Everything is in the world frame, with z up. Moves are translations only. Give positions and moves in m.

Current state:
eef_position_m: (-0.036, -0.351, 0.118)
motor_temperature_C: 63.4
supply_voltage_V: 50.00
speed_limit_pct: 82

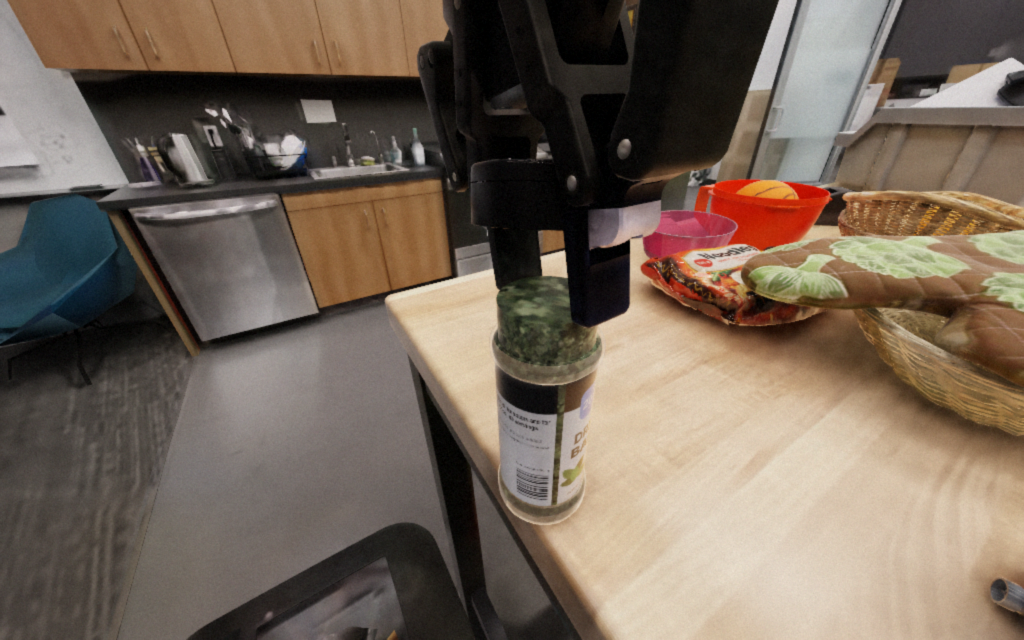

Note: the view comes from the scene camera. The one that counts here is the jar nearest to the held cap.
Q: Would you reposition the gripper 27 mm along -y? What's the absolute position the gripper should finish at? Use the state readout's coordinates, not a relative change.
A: (-0.036, -0.378, 0.118)
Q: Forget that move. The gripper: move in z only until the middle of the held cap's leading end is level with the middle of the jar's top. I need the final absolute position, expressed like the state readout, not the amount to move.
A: (-0.036, -0.351, 0.090)
